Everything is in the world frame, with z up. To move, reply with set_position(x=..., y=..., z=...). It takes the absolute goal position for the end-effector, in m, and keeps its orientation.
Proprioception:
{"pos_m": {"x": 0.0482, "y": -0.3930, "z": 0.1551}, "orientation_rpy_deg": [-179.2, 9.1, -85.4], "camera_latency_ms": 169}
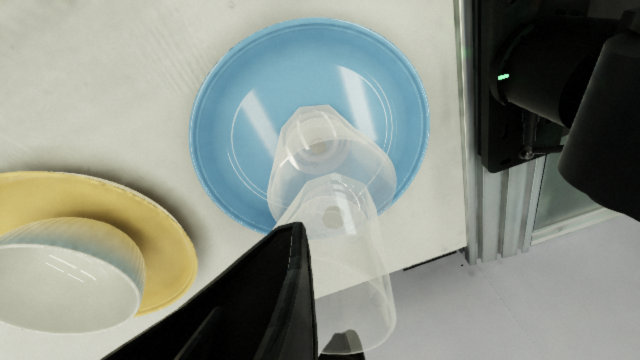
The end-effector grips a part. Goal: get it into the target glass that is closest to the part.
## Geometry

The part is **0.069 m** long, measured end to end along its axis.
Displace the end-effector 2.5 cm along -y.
set_position(x=0.0482, y=-0.4180, z=0.1551)
